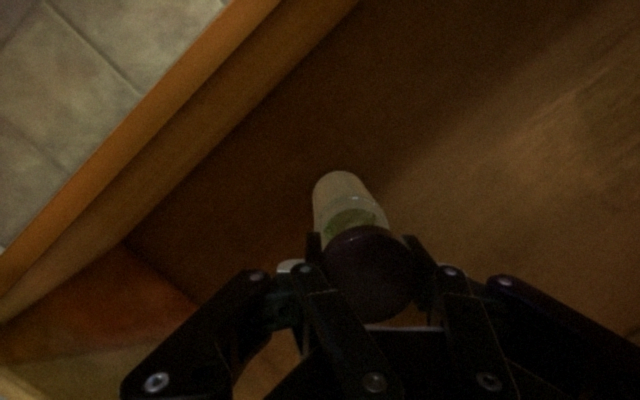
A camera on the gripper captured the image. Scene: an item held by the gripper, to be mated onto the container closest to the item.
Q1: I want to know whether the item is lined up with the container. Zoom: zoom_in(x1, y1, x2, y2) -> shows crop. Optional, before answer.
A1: zoom_in(250, 180, 400, 330)
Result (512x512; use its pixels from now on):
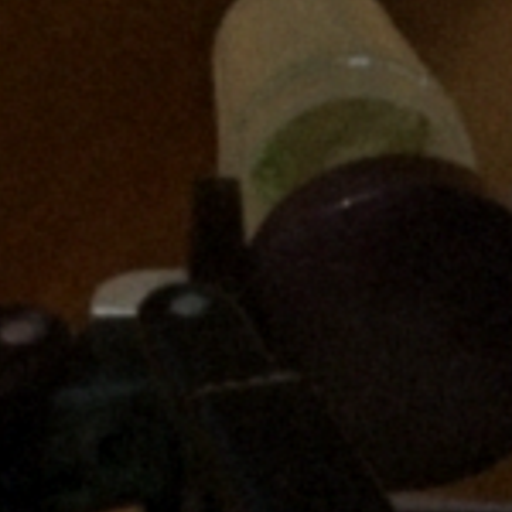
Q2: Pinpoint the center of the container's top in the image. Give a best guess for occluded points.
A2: (356, 203)
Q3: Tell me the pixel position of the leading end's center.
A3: (392, 303)
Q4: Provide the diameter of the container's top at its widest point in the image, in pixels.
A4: 250 px
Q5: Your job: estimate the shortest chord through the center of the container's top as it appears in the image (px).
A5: 226 px
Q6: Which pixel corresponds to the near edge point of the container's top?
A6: (317, 90)
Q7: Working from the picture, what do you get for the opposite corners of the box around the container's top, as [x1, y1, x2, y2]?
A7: [231, 83, 480, 316]
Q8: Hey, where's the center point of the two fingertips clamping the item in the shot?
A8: (371, 235)
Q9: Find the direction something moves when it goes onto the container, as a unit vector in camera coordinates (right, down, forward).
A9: [-0.03, -0.27, 0.96]
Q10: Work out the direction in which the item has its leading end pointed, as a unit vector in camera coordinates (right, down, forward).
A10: [-0.03, -0.26, 0.96]
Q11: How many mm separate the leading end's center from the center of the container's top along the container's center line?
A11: 20.1 mm
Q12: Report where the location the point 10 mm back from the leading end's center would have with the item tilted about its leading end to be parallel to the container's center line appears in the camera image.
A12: (405, 340)
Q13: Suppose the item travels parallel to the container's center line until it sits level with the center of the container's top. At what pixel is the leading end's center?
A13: (371, 241)
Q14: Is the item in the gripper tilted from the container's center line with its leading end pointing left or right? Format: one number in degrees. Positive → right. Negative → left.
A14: 0
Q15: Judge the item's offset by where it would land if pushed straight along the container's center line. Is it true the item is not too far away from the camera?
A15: No
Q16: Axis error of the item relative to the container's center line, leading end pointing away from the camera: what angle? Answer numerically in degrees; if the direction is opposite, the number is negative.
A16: 0
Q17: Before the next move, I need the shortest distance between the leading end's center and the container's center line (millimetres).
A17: 6.9 mm
